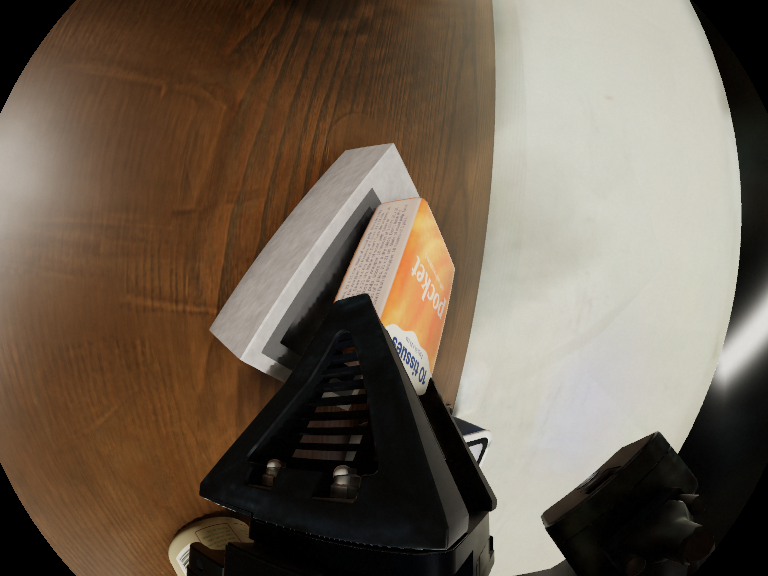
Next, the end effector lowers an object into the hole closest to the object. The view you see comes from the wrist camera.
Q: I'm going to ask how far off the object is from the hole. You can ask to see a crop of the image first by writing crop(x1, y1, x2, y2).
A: crop(140, 120, 480, 460)
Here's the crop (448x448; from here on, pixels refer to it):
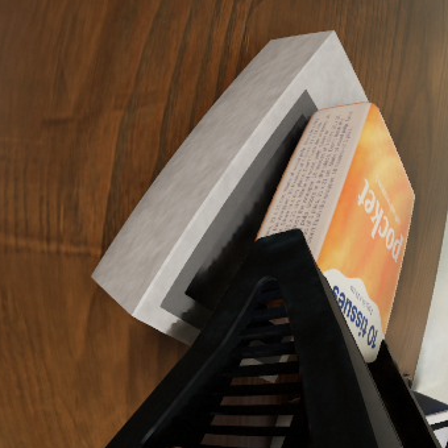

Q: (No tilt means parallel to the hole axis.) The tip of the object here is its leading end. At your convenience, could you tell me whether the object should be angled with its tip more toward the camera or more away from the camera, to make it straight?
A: Away

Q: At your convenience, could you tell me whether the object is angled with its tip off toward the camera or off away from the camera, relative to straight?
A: Toward

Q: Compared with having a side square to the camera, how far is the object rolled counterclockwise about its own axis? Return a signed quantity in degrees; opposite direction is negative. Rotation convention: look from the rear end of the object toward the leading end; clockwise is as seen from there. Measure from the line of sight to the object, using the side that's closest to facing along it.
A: -30.8

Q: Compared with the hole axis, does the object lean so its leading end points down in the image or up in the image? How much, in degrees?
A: down, 11.5°

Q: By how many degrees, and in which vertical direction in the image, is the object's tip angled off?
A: 11.5° down

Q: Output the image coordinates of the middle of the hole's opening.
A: (287, 239)

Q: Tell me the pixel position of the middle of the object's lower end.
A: (309, 234)

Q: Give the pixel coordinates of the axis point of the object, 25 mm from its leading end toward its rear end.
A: (374, 236)

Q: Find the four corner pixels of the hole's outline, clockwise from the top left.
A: (302, 112), (357, 202), (276, 350), (183, 294)

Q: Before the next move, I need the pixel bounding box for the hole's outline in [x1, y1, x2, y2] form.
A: [183, 112, 357, 350]

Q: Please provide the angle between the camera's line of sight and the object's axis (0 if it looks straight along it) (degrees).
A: 57.4°

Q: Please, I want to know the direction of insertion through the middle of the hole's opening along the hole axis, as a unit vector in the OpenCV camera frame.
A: [-0.78, -0.19, 0.59]

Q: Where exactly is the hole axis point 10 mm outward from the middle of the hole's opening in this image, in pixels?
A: (308, 245)

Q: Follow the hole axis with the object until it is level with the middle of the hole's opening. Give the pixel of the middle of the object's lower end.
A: (289, 229)

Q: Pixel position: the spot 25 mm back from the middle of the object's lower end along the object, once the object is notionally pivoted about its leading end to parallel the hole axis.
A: (369, 251)
